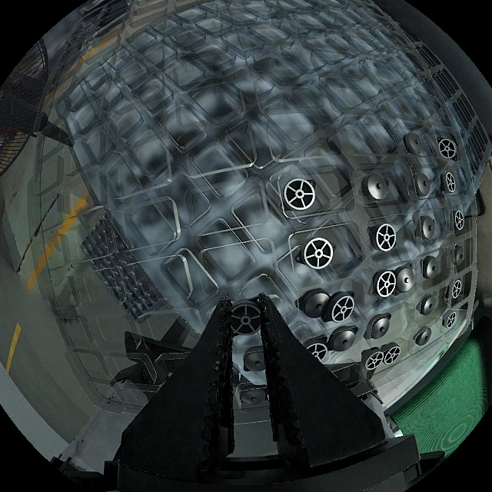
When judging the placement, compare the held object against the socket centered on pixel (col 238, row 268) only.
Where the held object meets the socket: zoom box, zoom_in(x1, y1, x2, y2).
zoom_in(130, 220, 340, 430)
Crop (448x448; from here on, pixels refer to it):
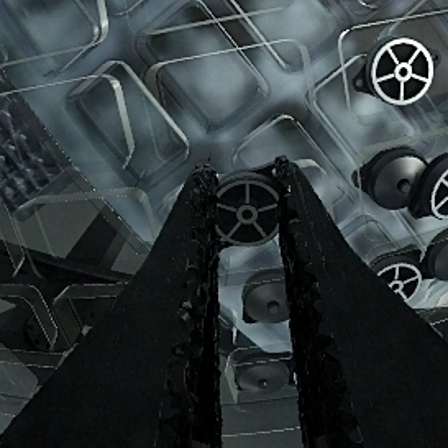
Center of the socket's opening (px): (232, 103)
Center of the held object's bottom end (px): (247, 204)
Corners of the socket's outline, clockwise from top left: (138, 65), (307, 34), (324, 138), (161, 166)
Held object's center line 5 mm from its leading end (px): (247, 211)
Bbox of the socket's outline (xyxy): [138, 34, 324, 166]
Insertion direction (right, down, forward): [0.00, -0.09, 1.00]
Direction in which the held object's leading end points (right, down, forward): [0.00, -0.02, 1.00]
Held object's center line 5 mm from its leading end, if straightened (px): (247, 213)
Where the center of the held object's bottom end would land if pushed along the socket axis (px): (247, 197)

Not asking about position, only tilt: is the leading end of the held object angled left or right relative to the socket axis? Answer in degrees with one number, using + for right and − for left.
0

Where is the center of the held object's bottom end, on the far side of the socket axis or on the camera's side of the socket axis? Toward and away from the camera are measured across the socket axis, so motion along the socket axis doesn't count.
Far side

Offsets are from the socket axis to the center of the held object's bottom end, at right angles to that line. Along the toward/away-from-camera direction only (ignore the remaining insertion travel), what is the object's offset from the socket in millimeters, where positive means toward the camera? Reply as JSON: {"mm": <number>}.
{"mm": -25}
